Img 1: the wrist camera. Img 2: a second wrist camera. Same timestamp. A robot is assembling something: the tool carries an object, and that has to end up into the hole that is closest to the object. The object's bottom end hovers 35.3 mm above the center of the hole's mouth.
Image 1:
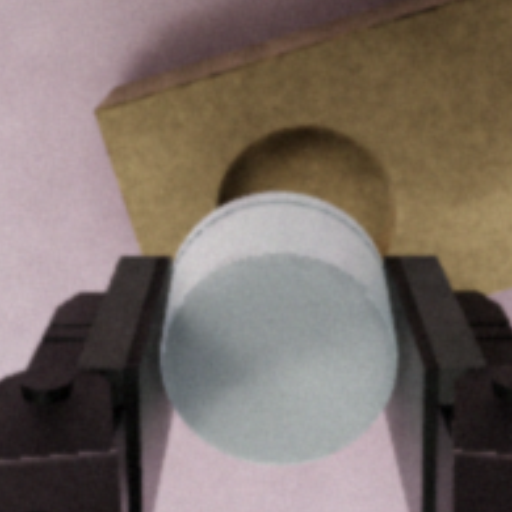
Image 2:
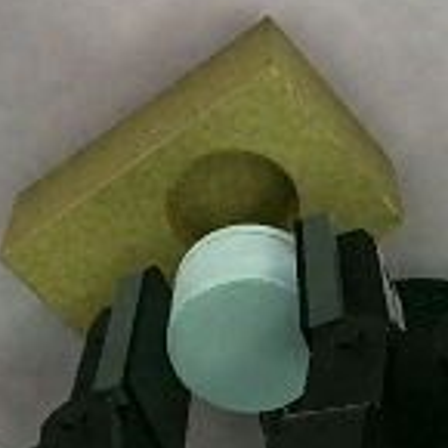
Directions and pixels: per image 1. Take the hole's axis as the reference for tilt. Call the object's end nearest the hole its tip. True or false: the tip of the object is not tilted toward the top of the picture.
False
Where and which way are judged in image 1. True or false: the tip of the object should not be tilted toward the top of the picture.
True
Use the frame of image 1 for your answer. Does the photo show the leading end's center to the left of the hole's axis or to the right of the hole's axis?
left
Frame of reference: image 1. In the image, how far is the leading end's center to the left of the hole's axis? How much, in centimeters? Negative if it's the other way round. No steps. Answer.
0.48
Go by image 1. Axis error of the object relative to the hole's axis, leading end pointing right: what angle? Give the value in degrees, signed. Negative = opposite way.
0
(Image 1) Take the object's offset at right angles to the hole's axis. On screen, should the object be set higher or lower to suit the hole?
higher
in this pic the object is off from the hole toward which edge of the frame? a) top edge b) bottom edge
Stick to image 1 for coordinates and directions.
b
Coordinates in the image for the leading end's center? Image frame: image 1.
[278, 292]
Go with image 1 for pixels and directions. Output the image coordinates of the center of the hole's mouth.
[305, 215]
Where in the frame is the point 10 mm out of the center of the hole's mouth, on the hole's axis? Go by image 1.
[307, 231]
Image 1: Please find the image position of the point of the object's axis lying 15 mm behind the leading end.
[278, 347]
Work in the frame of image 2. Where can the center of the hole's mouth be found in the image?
[232, 207]
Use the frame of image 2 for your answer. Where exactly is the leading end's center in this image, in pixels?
[250, 292]
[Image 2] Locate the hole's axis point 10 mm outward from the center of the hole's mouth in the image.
[231, 233]
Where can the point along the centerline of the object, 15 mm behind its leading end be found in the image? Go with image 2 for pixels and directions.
[247, 333]
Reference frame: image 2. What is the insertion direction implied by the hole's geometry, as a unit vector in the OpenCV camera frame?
[0.02, -0.45, 0.90]
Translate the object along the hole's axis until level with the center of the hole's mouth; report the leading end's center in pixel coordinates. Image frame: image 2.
[249, 195]
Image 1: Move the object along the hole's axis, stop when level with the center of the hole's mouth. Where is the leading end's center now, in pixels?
[277, 224]
